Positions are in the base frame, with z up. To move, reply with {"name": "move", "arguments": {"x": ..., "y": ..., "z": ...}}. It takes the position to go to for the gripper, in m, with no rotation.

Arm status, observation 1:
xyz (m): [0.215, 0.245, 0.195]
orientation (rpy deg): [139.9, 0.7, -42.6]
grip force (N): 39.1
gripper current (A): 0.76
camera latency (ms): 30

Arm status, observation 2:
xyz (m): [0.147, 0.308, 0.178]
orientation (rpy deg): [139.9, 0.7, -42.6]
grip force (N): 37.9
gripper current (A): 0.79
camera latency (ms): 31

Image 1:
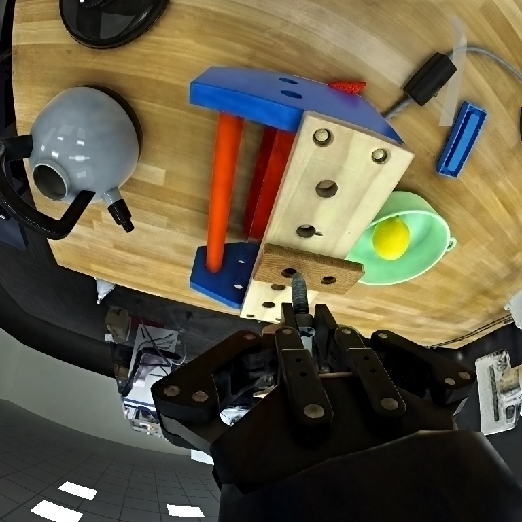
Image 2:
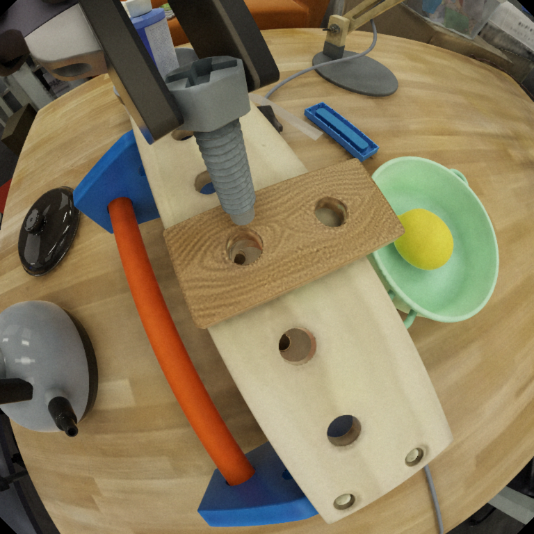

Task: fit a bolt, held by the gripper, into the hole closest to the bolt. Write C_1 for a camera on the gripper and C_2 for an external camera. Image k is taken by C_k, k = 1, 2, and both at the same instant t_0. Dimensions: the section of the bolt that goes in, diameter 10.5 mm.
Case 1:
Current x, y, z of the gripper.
[0.147, 0.308, 0.178]
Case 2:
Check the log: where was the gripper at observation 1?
[0.215, 0.245, 0.195]
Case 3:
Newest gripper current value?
0.79 A
